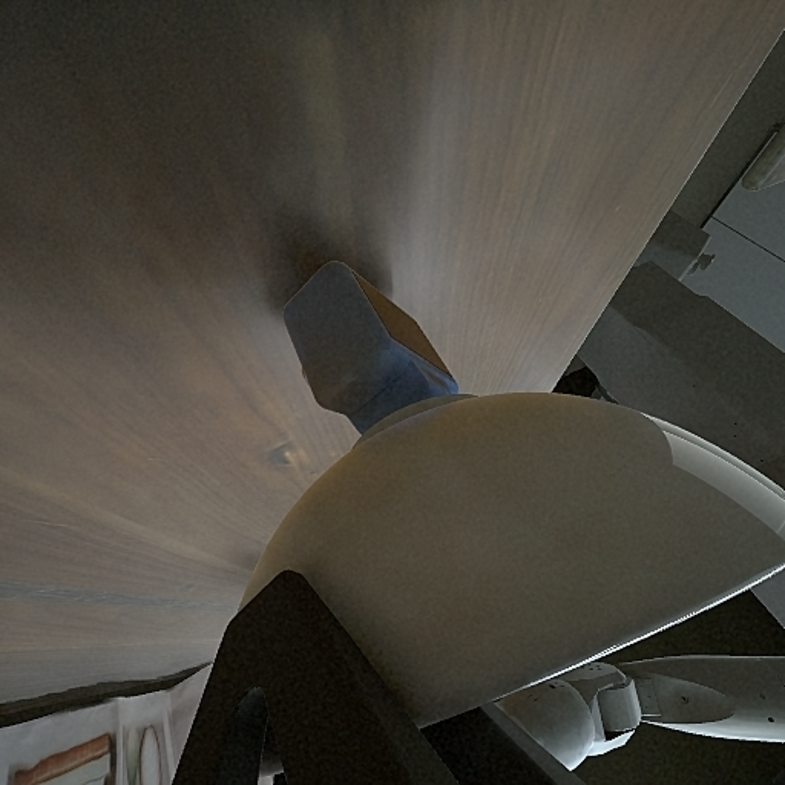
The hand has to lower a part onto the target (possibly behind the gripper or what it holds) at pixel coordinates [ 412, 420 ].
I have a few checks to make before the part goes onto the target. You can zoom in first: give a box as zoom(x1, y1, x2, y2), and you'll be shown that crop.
zoom(220, 310, 620, 710)
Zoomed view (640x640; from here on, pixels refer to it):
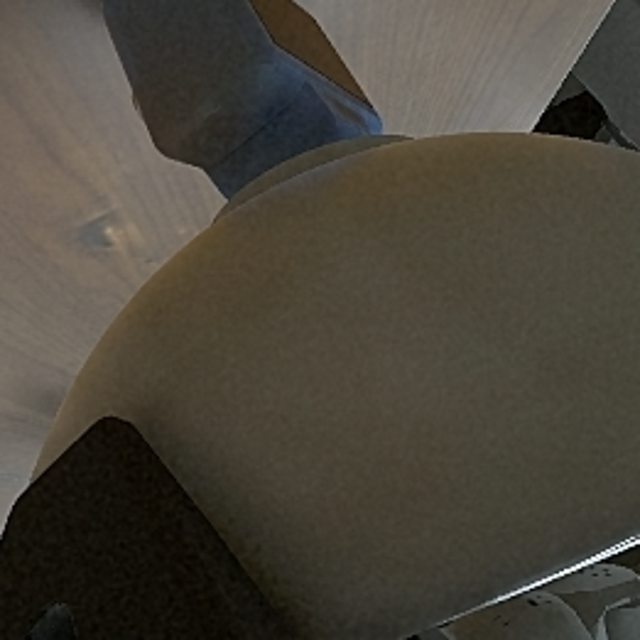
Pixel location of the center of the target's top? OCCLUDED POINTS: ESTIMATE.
(309, 177)
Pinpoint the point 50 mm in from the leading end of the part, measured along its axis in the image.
(423, 444)
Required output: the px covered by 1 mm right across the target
4.3
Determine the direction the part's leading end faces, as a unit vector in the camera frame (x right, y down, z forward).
[-0.31, -0.77, 0.55]
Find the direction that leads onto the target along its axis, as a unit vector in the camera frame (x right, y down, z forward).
[-0.43, -0.76, 0.49]
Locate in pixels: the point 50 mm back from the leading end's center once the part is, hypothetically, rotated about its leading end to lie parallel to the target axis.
(450, 432)
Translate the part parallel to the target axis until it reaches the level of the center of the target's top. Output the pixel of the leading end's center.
(308, 181)
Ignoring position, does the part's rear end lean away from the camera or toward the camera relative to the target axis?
toward
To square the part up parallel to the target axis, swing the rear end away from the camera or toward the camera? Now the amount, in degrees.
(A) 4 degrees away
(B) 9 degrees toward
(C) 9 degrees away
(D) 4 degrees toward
A
